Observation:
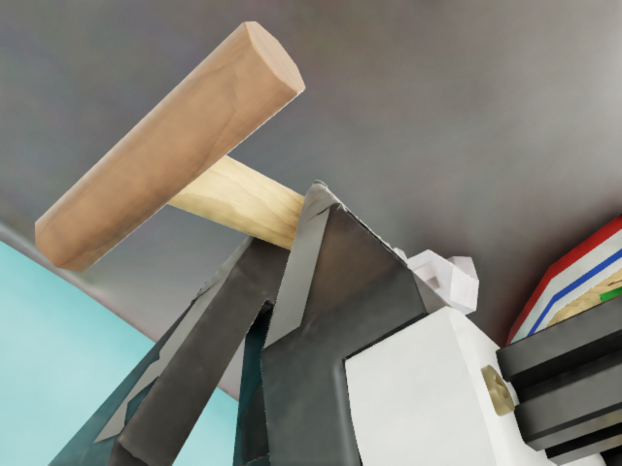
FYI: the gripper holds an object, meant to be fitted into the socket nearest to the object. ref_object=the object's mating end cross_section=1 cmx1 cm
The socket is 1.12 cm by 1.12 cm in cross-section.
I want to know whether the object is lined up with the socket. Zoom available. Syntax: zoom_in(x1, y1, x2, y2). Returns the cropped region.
zoom_in(360, 210, 490, 340)
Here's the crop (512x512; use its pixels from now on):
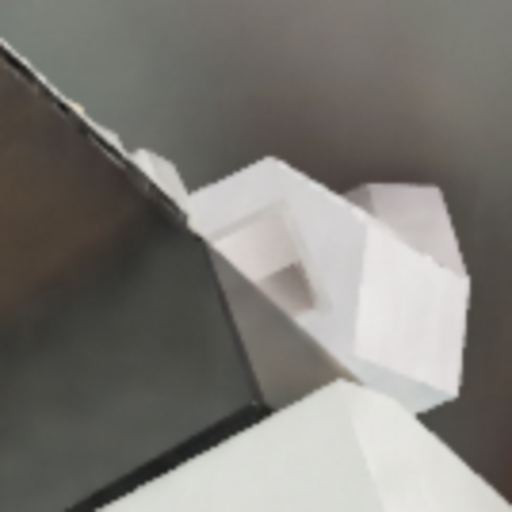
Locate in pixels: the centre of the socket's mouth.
[253, 279]
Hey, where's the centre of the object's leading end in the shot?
[165, 243]
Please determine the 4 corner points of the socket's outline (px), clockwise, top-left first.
[189, 255], [280, 211], [320, 305], [226, 348]
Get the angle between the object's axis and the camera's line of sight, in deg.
29 degrees
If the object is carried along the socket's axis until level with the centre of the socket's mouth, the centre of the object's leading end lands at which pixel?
[286, 296]
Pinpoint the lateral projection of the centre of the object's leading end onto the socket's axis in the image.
[129, 224]
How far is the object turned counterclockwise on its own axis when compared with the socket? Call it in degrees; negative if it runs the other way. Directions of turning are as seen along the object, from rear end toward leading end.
3
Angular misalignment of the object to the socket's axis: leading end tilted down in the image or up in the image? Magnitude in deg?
0 degrees
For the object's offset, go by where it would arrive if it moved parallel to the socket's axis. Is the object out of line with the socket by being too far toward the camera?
Yes
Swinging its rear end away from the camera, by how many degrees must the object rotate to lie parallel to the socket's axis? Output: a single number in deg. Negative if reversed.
-4
